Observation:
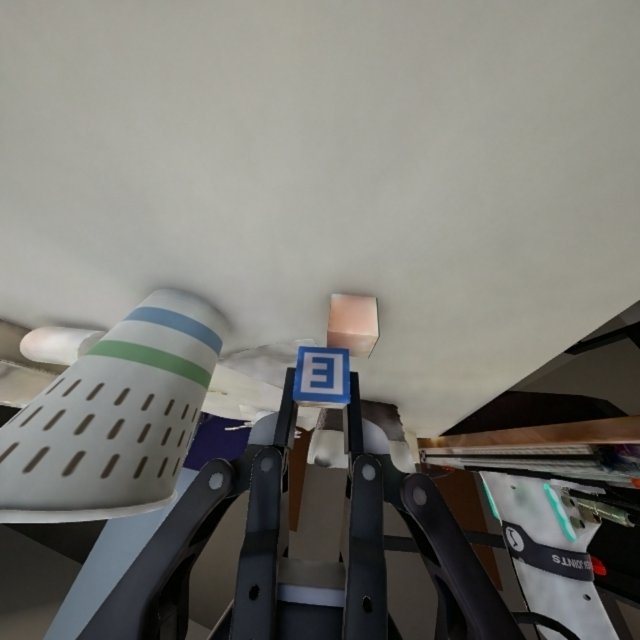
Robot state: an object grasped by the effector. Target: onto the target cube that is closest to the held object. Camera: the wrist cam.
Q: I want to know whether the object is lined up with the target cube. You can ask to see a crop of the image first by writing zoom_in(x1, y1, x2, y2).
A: zoom_in(240, 280, 430, 470)
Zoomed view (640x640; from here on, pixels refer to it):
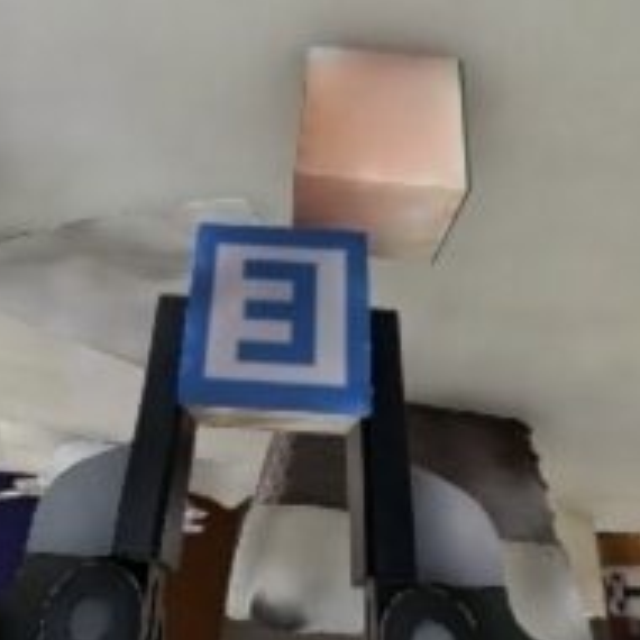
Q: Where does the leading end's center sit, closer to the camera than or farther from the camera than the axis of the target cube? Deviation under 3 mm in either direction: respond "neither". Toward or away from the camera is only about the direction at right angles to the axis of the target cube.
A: farther
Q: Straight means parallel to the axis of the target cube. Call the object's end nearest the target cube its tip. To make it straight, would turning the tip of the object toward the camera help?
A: No
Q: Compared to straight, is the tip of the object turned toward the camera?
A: Yes
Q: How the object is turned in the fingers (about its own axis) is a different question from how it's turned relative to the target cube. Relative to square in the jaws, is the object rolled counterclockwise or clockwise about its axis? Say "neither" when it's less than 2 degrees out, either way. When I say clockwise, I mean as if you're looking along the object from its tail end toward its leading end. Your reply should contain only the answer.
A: neither
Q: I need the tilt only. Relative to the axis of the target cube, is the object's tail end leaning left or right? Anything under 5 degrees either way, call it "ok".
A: ok
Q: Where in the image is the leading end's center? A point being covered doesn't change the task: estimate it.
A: (281, 254)
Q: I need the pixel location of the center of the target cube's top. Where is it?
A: (371, 223)
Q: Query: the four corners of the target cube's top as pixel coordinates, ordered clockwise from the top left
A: (293, 171), (474, 190), (435, 266), (288, 249)
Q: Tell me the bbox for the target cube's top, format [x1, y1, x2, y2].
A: [288, 171, 474, 266]
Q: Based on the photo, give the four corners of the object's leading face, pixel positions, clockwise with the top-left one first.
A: (197, 220), (368, 229), (350, 282), (211, 274)
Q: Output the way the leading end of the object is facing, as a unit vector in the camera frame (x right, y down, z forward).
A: [0.06, -0.86, 0.50]
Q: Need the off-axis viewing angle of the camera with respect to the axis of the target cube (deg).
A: 61
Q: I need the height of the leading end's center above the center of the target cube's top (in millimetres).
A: 4
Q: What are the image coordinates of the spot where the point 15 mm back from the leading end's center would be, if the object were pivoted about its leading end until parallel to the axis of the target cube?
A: (272, 334)
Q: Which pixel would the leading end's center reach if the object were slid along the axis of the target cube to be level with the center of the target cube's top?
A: (284, 233)
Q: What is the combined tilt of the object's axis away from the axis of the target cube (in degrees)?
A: 7
